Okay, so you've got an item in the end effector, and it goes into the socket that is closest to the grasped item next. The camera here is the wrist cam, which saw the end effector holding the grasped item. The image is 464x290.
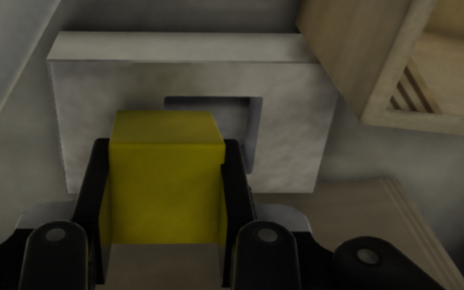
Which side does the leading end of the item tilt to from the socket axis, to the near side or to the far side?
far side
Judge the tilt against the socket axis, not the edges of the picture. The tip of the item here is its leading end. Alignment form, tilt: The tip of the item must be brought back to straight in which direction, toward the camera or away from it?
The tip must be brought back 14° toward the camera.
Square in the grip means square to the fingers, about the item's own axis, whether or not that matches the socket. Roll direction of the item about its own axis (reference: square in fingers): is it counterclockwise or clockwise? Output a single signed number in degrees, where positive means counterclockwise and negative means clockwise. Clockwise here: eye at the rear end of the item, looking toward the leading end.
-1
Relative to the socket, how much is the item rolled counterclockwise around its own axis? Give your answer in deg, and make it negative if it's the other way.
-1
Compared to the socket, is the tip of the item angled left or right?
Left.
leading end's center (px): [162, 153]
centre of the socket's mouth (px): [210, 137]
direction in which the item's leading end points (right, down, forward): [-0.06, -0.34, 0.94]
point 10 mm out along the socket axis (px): [213, 155]
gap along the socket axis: 6.0 mm
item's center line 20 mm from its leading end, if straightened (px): [163, 194]
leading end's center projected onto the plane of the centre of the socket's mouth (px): [162, 143]
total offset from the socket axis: 16.2 mm
